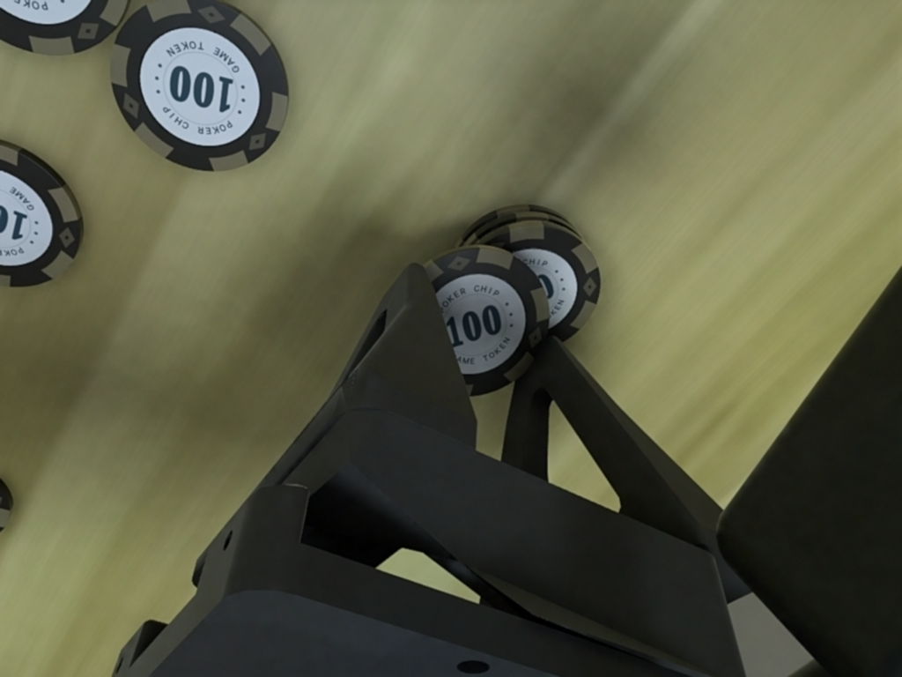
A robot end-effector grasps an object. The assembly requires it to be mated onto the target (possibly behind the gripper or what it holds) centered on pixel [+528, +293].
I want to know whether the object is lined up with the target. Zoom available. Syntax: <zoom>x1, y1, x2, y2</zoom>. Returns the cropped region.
<zoom>320, 90, 740, 510</zoom>
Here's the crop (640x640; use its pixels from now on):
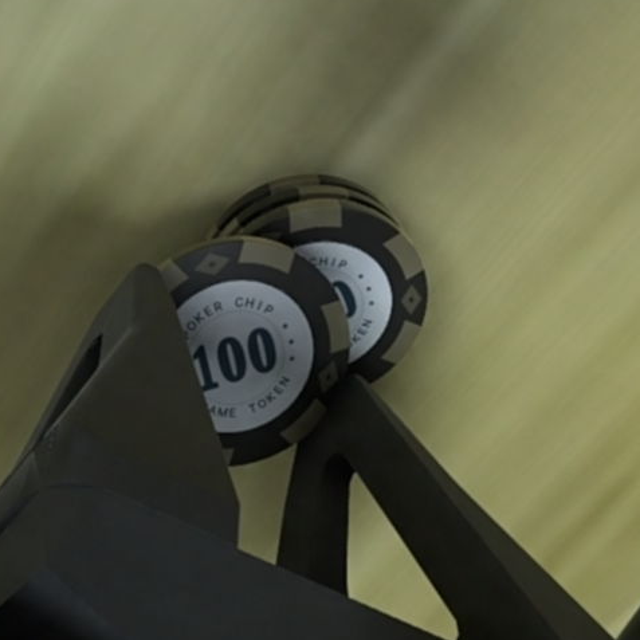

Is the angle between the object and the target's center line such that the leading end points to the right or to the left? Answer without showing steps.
Left

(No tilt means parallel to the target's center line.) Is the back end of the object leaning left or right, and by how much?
Right, 10°

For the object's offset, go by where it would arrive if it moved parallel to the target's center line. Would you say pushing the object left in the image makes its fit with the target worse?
Yes

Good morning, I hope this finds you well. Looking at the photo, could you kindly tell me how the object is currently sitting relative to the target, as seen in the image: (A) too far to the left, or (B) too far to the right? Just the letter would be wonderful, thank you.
A

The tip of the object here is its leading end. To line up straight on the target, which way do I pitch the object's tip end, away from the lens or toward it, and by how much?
Toward the lens, 9°

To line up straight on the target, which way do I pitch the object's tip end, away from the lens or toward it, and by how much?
Toward the lens, 9°

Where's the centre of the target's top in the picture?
(317, 310)

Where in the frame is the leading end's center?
(231, 351)

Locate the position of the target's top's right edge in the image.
(428, 278)

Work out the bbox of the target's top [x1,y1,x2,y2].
[206, 208, 428, 402]

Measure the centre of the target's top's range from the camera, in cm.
19.5 cm

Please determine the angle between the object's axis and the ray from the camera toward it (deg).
25 degrees

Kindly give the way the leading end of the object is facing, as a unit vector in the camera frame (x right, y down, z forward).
[-0.22, -0.36, 0.91]

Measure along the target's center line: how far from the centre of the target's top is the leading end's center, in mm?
11.6 mm

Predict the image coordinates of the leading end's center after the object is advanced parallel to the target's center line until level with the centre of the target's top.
(223, 317)
